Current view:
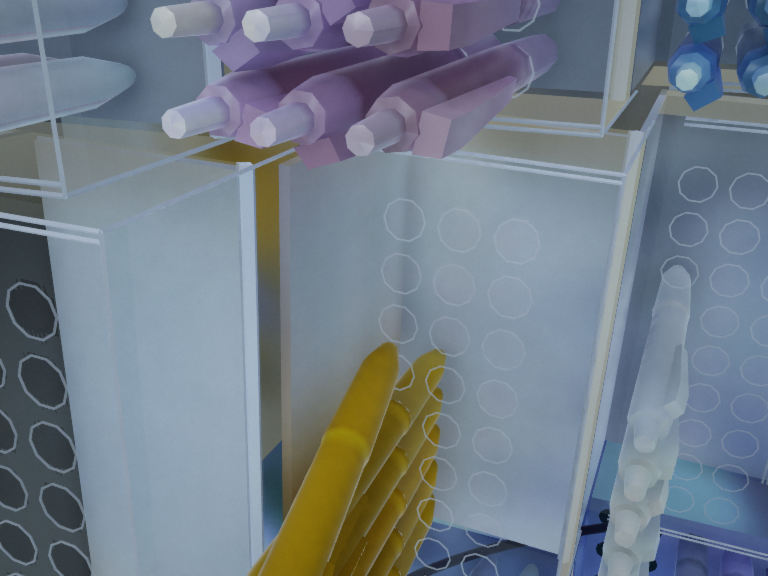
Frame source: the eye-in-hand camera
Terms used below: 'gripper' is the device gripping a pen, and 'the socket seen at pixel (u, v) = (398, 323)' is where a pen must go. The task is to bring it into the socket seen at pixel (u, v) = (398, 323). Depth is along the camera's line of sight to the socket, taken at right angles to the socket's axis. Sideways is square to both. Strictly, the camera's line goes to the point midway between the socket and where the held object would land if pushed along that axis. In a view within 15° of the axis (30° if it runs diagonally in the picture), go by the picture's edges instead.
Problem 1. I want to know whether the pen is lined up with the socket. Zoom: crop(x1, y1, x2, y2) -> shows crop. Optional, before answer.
crop(330, 280, 450, 400)
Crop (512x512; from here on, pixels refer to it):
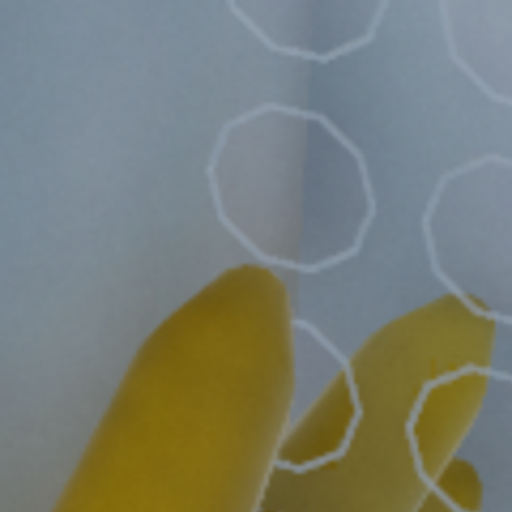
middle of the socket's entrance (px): (291, 186)
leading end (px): (260, 279)
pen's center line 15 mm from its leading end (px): (212, 393)
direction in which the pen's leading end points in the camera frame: [0.22, -0.45, 0.87]
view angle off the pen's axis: 33 degrees
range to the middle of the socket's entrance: 24.0 cm
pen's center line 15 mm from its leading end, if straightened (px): (177, 372)
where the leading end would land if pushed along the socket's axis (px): (274, 263)
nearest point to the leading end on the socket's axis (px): (277, 201)
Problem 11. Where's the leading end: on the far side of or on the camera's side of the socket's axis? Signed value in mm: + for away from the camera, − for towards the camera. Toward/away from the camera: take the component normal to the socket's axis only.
5.7
